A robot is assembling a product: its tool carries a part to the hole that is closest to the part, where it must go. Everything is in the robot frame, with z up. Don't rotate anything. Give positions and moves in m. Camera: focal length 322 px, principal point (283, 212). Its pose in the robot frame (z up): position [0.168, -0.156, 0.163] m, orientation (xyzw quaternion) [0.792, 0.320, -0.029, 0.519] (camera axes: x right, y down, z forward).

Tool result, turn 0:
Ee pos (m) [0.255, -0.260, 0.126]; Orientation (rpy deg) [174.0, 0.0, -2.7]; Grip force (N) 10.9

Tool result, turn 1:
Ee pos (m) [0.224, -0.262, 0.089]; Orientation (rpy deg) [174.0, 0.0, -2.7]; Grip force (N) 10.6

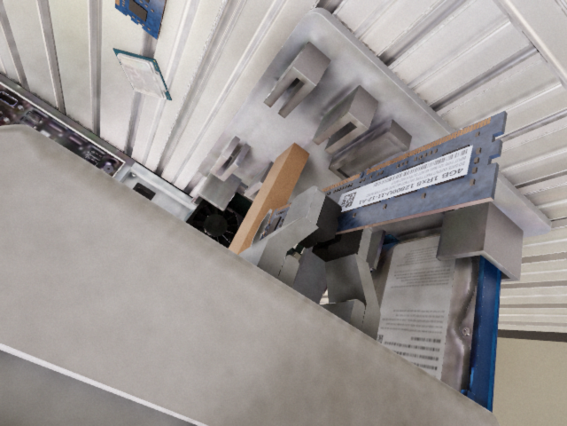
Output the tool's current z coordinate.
0.089 m
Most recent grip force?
10.6 N
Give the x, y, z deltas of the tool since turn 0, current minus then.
[-0.031, -0.002, -0.037]
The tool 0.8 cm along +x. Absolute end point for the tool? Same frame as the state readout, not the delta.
[0.232, -0.262, 0.089]
